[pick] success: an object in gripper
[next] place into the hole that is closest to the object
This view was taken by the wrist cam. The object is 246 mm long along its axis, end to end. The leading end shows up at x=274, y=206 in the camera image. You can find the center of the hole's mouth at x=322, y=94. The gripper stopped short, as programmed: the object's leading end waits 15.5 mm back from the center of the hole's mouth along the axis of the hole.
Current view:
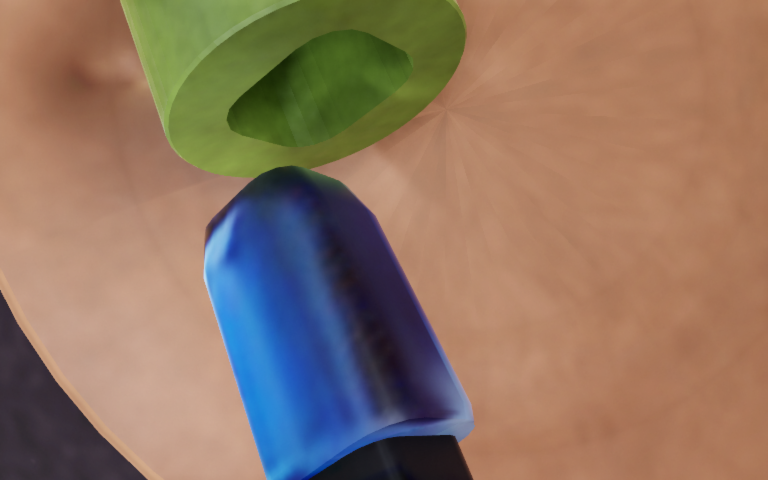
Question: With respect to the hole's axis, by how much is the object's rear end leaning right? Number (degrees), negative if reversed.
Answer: 2
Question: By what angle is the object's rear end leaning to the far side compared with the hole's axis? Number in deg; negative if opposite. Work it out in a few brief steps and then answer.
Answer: If it were straight, the object would be seen about 66° from end-on
It's seen about 56° from end-on
Its rear end leans 66 - 56 = 10° to the near side, so its leading end points to the far side
Final answer: -10
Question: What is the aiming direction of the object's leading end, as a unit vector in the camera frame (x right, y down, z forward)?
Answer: [-0.38, -0.79, 0.49]
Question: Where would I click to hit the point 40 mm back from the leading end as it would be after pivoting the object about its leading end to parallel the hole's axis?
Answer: x=368, y=453
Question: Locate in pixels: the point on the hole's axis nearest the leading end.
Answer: x=356, y=175
